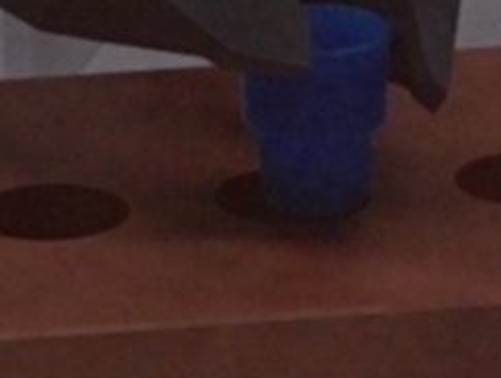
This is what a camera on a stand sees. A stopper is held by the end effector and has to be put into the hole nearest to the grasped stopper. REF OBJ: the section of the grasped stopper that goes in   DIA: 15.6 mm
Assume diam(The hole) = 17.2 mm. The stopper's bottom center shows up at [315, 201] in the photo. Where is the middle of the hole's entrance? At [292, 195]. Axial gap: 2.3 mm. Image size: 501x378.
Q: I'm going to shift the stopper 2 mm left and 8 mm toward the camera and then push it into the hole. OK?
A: No. That move goes the wrong way. Shift the stopper 2 mm left and 8 mm away from the camera. Then guide it straight in.
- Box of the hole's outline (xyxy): [213, 167, 371, 223]
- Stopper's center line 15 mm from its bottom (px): [315, 69]
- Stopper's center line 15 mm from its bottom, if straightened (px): [314, 69]
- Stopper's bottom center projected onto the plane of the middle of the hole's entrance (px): [315, 221]
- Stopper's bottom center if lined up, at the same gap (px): [292, 175]
